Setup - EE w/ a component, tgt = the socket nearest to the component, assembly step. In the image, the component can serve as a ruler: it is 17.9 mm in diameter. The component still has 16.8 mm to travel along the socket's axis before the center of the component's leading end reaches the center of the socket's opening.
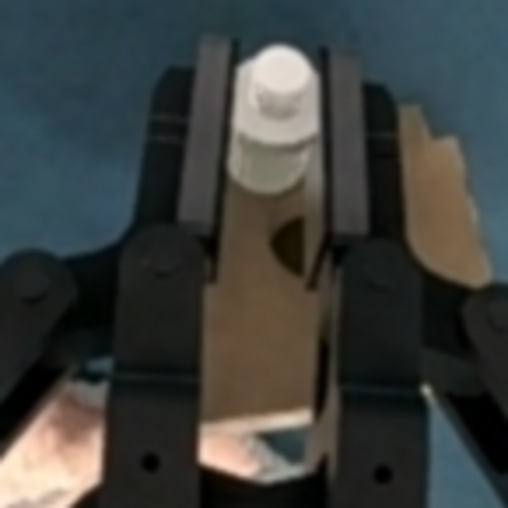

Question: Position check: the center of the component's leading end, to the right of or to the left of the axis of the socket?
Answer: Left

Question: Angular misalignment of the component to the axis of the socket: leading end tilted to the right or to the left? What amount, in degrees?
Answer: 4° left

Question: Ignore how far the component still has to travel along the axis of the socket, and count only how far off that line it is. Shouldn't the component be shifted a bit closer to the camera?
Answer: Yes

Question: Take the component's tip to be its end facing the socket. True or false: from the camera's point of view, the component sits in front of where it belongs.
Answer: False

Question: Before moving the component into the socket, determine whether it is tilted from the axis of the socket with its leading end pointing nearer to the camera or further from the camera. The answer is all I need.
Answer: Nearer

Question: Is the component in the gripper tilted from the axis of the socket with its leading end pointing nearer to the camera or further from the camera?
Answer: Nearer
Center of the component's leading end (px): (265, 160)
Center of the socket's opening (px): (317, 232)
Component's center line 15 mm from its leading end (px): (273, 114)
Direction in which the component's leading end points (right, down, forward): [-0.07, 0.61, 0.79]
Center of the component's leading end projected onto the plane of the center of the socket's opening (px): (264, 192)
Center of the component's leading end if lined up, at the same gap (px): (322, 203)
